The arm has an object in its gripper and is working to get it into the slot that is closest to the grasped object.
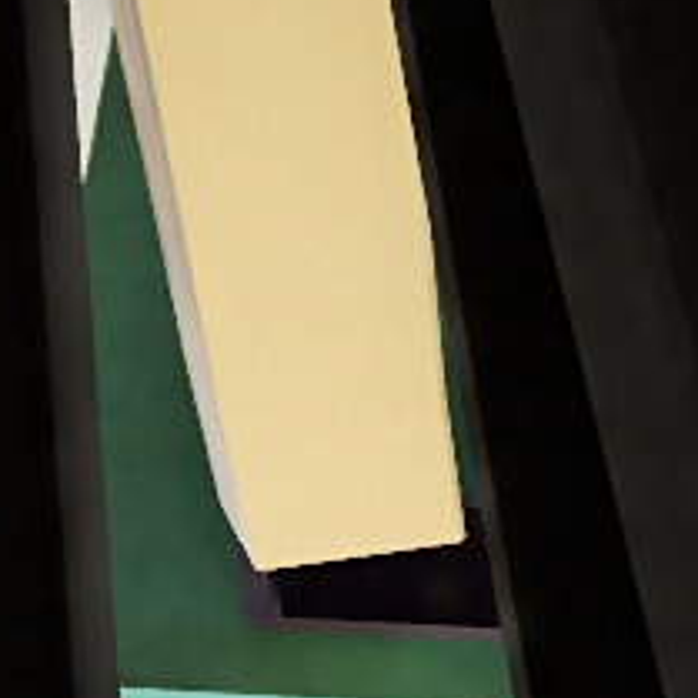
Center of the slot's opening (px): (388, 562)
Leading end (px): (342, 522)
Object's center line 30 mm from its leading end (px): (277, 195)
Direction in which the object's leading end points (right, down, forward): [0.12, 0.39, 0.91]
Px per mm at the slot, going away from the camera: 18.0
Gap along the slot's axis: 4.5 mm
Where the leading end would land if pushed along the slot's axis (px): (350, 569)
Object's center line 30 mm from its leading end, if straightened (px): (270, 130)

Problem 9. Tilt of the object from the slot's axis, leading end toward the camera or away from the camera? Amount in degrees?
Away, 6 deg

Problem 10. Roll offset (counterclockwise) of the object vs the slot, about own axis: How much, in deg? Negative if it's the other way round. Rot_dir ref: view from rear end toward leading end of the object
12
